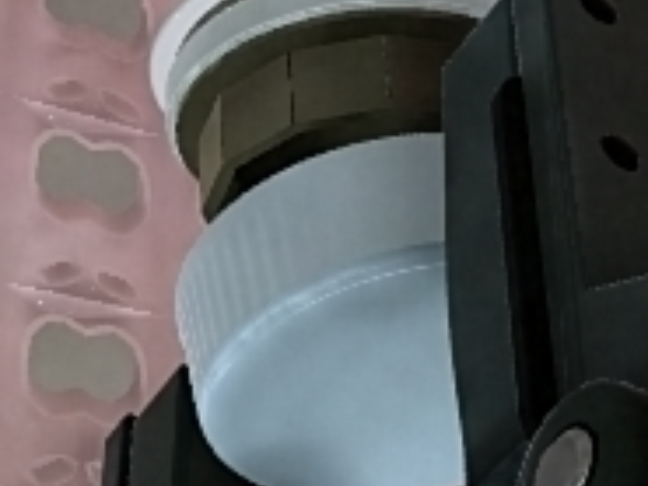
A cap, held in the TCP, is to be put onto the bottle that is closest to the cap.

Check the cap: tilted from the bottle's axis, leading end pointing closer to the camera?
no

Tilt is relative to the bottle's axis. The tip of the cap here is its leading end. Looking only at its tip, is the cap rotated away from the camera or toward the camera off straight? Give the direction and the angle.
Away from the camera, 8.9°

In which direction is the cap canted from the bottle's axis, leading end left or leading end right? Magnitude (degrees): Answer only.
left, 6.5°

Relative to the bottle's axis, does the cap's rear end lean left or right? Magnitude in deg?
right, 6.5°

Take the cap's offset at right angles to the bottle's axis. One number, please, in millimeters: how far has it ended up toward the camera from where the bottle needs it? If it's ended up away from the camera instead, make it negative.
+2.7 mm

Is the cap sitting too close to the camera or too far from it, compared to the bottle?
Too close

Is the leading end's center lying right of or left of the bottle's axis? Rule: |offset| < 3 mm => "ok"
ok

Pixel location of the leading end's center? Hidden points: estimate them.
[391, 275]

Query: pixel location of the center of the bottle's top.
[381, 206]

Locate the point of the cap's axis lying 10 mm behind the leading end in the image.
[413, 364]

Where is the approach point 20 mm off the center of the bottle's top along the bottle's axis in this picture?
[401, 400]

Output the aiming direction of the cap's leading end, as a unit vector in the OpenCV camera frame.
[-0.25, -0.76, 0.60]

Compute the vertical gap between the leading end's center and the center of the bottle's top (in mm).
8.8 mm

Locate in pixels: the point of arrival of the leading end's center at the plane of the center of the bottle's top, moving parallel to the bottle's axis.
[382, 191]
